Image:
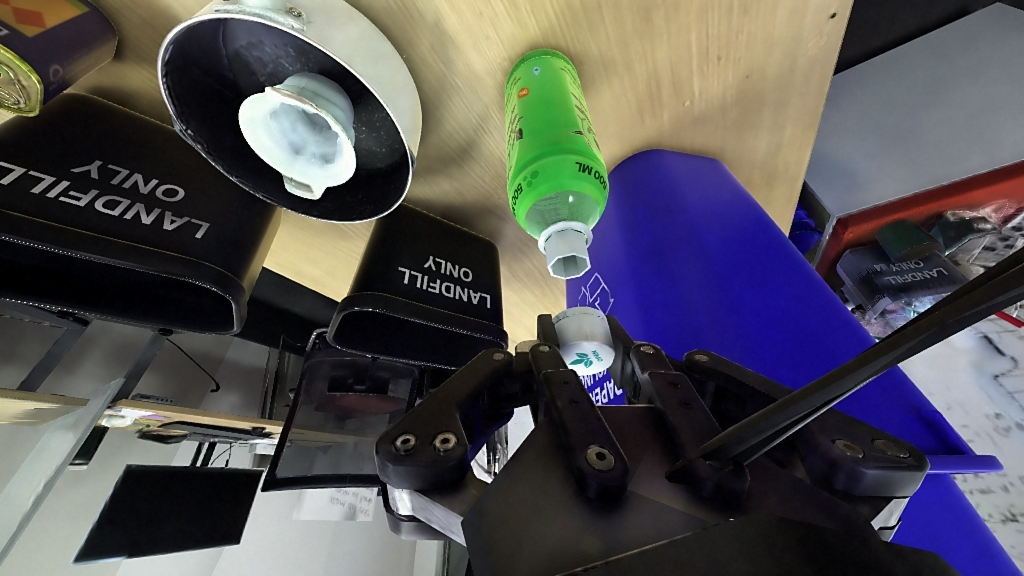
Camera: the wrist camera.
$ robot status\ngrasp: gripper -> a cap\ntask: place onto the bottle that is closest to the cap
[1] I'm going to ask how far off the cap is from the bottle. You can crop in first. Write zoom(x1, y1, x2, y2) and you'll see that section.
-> zoom(500, 220, 670, 390)
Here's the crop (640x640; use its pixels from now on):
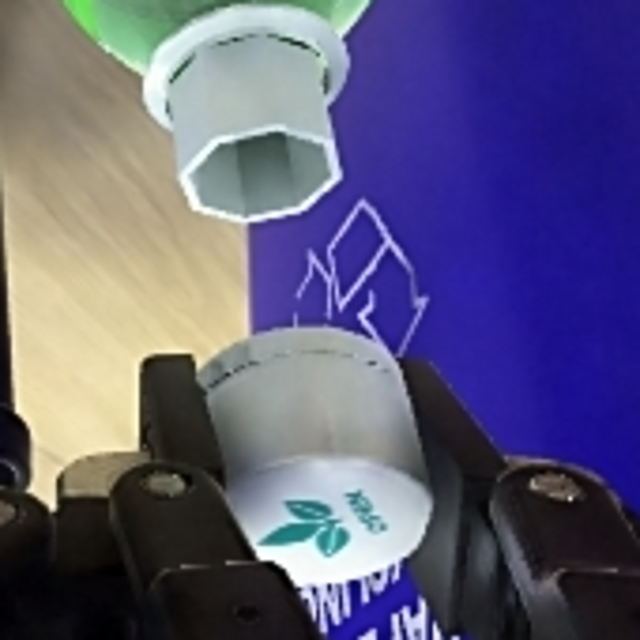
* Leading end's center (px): [292, 397]
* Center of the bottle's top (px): [260, 176]
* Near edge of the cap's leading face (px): [280, 326]
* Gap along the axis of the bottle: 33.4 mm
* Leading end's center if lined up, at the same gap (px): [291, 378]
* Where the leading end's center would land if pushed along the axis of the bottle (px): [261, 199]
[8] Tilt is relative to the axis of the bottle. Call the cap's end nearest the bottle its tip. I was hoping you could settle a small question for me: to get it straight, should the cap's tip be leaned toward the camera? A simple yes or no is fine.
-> Yes
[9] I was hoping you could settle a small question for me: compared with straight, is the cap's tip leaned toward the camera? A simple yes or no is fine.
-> No
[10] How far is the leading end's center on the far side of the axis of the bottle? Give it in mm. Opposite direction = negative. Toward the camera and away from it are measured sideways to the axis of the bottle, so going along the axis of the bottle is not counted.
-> 5.9
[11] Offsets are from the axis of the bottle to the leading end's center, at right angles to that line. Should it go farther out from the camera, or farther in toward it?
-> Farther in toward the camera, 5.9 mm.
